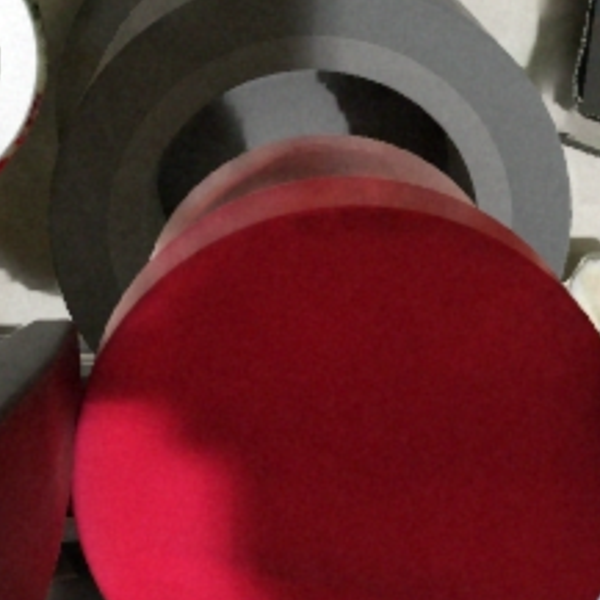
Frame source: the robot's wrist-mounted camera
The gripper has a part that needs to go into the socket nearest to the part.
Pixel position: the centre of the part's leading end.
[325, 308]

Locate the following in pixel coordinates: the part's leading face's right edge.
[505, 284]

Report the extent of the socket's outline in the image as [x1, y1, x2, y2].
[141, 70, 477, 380]

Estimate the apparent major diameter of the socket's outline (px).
336 px

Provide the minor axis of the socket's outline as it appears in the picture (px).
308 px

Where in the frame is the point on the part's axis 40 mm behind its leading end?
[350, 464]

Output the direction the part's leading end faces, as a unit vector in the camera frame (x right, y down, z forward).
[0.00, -0.17, 0.99]

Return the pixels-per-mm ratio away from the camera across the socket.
5.8

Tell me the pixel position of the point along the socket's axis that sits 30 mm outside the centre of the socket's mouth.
[322, 326]

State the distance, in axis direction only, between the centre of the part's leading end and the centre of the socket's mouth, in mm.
24.8 mm

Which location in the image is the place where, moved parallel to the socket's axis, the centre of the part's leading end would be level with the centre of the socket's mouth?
[314, 232]

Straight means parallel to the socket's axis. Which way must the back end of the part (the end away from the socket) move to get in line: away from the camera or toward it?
Away from the camera

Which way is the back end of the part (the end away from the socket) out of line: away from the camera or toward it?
Toward it

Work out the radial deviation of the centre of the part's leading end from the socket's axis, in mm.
0.7 mm

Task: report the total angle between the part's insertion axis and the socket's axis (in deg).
6°
